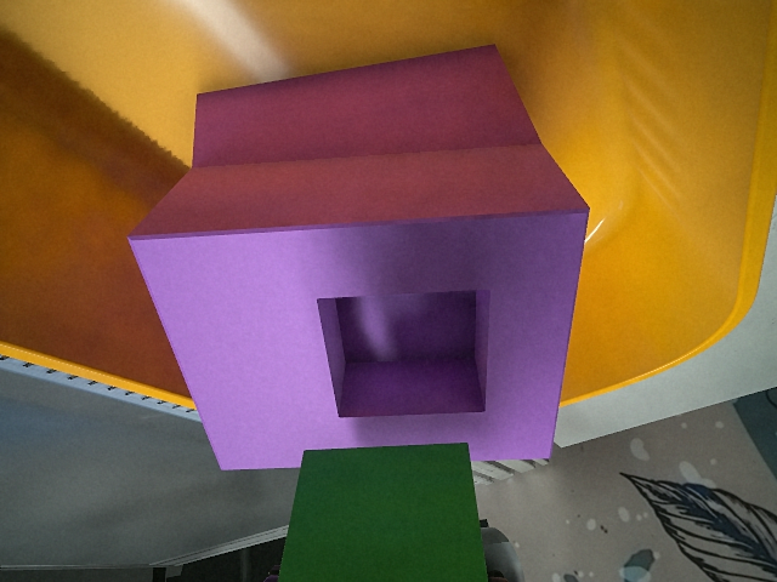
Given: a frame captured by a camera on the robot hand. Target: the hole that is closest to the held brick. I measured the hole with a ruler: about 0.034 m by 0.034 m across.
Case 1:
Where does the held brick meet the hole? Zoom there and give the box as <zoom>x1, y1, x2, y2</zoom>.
<zoom>200, 132, 650, 582</zoom>
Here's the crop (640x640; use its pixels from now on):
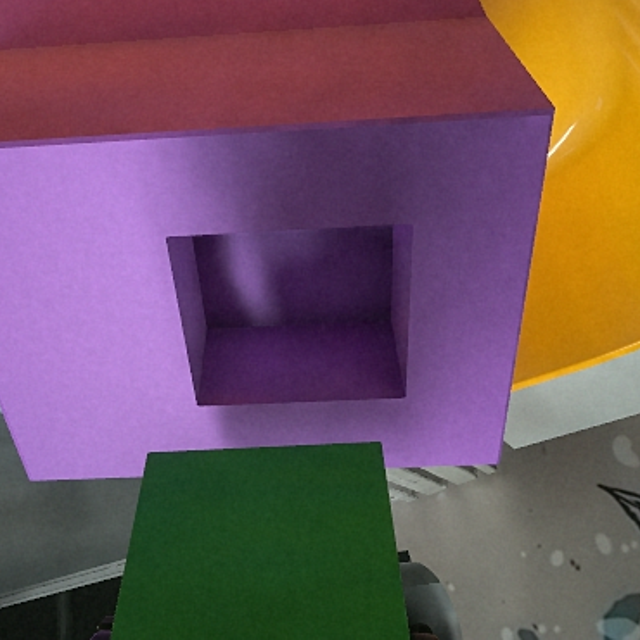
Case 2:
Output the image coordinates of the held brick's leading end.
(273, 519)
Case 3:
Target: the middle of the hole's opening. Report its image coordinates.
(294, 323)
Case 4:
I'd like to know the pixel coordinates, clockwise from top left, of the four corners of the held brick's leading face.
(146, 451), (381, 440), (383, 579), (182, 586)
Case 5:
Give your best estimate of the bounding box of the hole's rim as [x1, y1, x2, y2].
[165, 223, 413, 406]
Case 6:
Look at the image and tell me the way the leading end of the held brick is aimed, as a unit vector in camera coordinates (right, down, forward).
[0.02, -0.54, 0.84]
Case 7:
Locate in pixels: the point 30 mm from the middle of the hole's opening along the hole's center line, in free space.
(298, 496)
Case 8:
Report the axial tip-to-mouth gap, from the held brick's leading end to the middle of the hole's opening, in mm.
18.2
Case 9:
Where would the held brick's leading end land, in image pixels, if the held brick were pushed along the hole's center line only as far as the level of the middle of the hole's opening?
(274, 422)
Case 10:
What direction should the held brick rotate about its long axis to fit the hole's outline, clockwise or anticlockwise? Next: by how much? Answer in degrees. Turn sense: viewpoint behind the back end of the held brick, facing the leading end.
0.9° clockwise
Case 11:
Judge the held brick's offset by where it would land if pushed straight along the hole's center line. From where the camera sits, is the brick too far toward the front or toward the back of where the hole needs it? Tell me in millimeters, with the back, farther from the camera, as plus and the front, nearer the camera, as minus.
+21.8 mm
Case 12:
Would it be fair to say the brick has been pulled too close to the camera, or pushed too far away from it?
pushed
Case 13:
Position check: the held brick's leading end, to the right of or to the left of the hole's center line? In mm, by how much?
3.3 mm left
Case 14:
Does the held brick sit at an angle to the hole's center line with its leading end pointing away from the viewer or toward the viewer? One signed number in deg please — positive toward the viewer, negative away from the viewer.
-1.3
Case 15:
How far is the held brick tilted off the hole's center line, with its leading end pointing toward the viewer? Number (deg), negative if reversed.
-1.3
